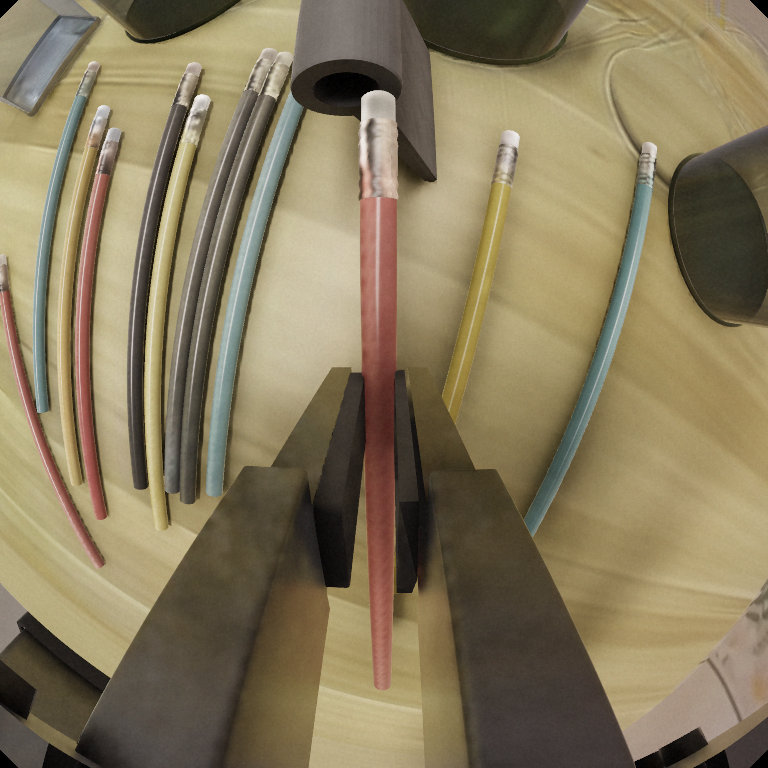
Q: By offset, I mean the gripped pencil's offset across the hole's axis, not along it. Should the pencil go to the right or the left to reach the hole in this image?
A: The left

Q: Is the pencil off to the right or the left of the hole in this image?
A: The right

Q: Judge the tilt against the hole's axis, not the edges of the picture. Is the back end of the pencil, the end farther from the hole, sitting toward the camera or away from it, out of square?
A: Away from it

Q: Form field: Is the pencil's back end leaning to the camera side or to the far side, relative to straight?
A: The back end leans 6° to the far side.

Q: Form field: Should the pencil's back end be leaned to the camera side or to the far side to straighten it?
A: The back end should be leaned 6° to the camera side.
